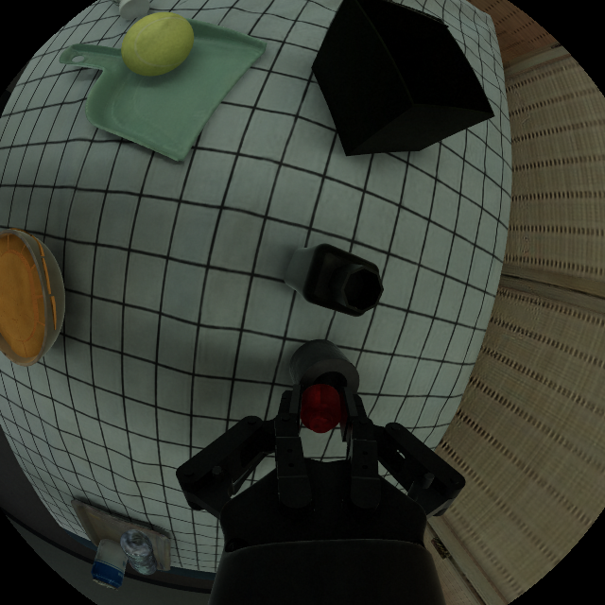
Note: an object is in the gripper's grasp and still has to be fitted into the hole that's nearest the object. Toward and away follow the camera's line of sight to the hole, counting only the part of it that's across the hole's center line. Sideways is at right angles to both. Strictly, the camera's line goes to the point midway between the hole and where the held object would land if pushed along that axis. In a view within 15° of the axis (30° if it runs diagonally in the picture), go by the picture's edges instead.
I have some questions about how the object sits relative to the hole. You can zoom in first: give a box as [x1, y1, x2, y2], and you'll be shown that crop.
[250, 330, 380, 460]
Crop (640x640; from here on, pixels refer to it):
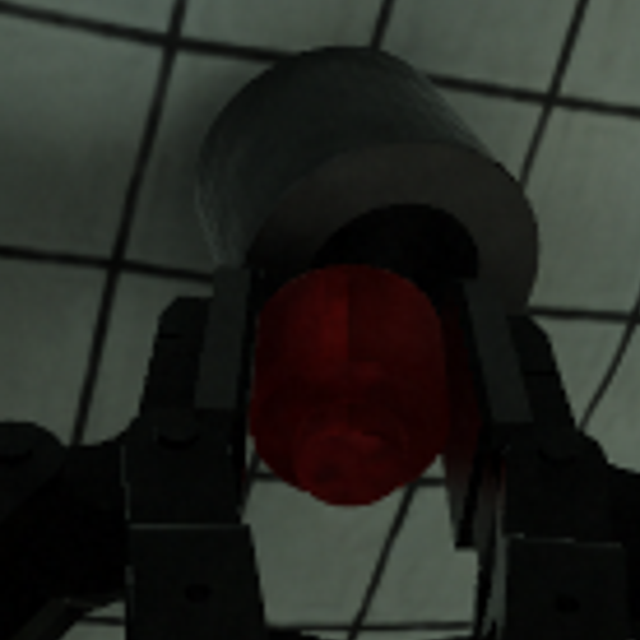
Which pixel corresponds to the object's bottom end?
(347,338)
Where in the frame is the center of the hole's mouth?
(392,284)
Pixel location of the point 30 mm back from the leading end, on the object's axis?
(352,472)
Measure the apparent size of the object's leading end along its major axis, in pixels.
187 px
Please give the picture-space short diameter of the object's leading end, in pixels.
145 px
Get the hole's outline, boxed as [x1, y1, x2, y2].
[302, 203, 479, 359]
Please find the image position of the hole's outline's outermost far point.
(425,346)
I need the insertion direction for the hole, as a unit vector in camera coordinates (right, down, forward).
[-0.20, -0.21, 0.96]
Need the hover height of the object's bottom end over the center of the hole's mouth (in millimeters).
10 mm
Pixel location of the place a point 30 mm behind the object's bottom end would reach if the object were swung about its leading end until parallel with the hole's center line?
(406,459)
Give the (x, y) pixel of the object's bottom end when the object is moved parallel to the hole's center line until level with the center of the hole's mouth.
(331,304)
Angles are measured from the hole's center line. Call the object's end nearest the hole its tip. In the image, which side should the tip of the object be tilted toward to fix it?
Left
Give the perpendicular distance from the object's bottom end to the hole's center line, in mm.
10 mm
